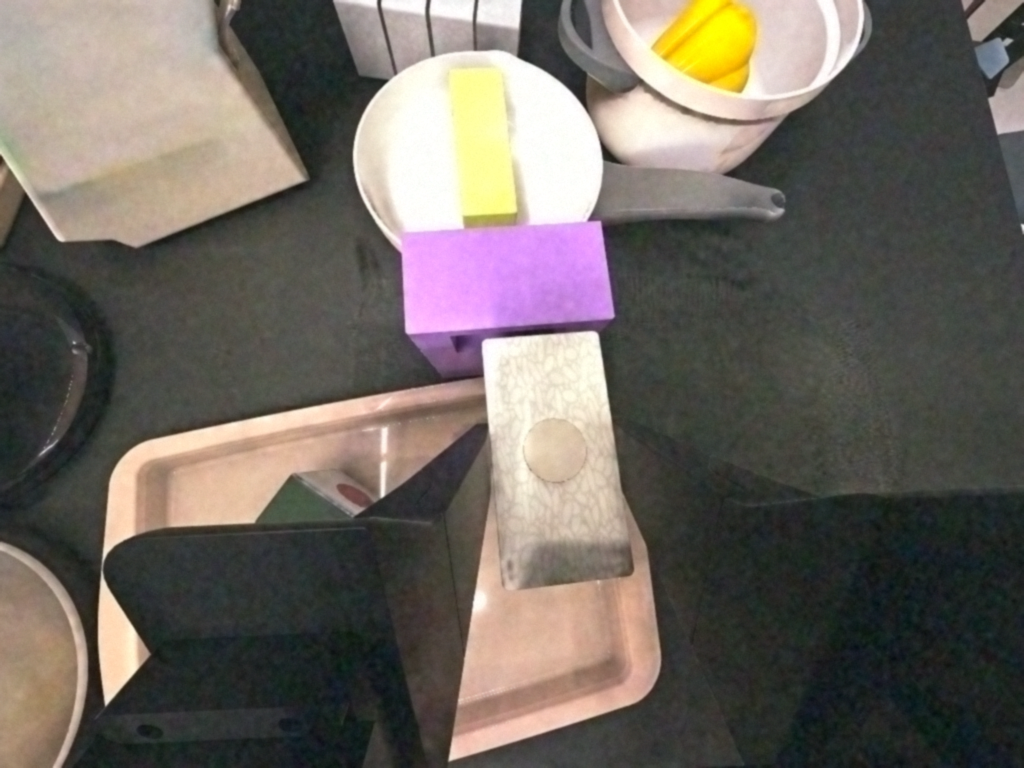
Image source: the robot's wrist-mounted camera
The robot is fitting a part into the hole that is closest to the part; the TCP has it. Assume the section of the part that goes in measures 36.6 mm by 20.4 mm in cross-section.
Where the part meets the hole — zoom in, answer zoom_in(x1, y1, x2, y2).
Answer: zoom_in(300, 270, 720, 690)
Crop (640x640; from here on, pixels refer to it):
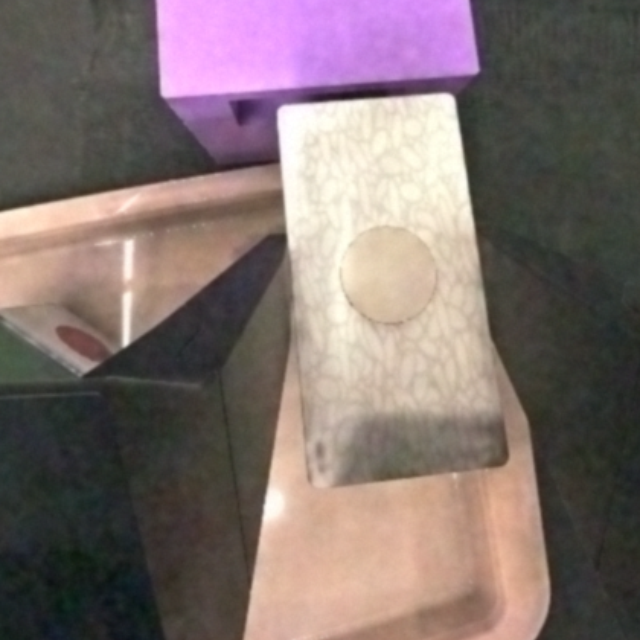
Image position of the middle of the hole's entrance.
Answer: (316, 108)
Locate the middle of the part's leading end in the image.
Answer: (360, 113)
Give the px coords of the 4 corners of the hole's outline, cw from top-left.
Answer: (227, 100), (406, 87), (389, 114), (238, 126)
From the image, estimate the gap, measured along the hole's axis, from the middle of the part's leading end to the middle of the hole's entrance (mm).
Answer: 3 mm
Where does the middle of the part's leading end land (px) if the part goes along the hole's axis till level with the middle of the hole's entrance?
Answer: (359, 100)
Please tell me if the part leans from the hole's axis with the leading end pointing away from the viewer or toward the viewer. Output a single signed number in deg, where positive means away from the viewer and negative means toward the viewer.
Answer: 3
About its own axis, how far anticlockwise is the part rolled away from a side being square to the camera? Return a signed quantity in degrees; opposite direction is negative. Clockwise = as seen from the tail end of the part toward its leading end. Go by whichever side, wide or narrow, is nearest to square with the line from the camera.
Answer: -9
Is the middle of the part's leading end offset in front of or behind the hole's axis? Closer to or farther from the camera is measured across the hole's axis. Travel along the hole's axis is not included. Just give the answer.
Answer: In front
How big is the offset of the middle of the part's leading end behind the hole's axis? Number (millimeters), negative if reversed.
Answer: -3
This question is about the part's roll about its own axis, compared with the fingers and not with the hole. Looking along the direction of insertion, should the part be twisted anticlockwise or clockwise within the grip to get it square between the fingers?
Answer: anticlockwise
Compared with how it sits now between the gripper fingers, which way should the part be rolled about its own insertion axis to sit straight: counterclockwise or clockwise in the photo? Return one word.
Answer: counterclockwise
